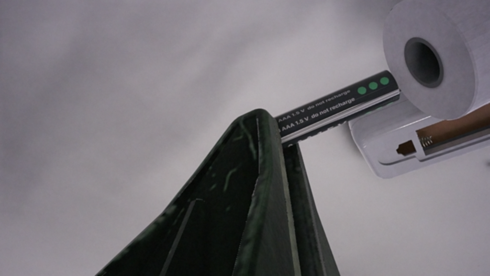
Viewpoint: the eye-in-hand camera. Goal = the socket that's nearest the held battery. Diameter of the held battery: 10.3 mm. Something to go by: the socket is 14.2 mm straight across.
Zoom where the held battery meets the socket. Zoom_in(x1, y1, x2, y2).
zoom_in(230, 0, 470, 240)
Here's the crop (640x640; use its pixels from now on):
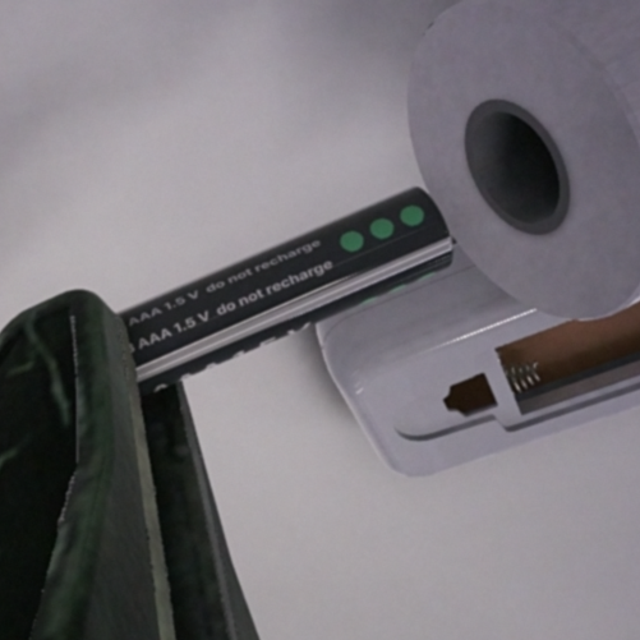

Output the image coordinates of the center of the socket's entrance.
[514, 168]

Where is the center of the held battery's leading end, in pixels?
[433, 225]

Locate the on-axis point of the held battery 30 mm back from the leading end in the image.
[189, 328]

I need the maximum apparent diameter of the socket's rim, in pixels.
121 px

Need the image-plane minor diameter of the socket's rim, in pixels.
74 px

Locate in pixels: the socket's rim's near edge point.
[549, 150]

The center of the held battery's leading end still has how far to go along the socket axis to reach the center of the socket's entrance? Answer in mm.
13.2 mm

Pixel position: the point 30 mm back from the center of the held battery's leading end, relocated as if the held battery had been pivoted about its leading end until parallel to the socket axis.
[203, 341]

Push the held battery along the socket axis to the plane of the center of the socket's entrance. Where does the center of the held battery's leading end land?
[531, 175]

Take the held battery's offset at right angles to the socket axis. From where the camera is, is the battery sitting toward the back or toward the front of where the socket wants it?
front

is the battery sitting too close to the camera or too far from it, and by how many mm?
too close to the camera, 2.2 mm

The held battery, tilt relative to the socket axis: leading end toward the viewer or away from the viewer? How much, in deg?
Toward, 10°

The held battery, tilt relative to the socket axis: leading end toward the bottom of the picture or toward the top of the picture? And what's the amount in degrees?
Down, 4°

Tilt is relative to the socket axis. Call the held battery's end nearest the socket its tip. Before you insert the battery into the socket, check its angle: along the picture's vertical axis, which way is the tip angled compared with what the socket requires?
Down
